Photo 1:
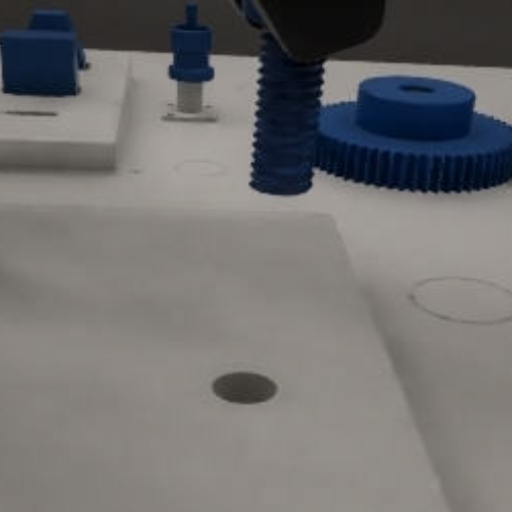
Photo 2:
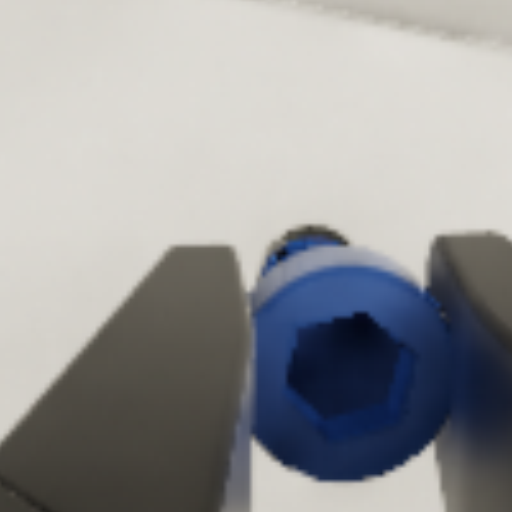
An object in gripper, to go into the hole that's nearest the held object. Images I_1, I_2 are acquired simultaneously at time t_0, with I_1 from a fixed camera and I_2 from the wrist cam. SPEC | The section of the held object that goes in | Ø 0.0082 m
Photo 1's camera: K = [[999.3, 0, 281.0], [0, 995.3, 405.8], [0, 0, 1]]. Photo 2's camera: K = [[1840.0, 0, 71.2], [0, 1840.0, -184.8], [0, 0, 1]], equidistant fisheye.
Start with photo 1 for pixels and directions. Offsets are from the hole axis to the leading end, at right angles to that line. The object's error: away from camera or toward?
Away from the camera.
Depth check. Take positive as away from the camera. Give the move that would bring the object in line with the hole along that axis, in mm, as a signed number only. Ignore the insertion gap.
-2.9
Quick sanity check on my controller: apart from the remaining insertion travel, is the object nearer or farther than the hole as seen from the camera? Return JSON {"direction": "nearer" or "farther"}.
{"direction": "farther"}
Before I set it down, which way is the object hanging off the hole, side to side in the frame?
Right
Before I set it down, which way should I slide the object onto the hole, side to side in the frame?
Left
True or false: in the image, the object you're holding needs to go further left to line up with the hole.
True
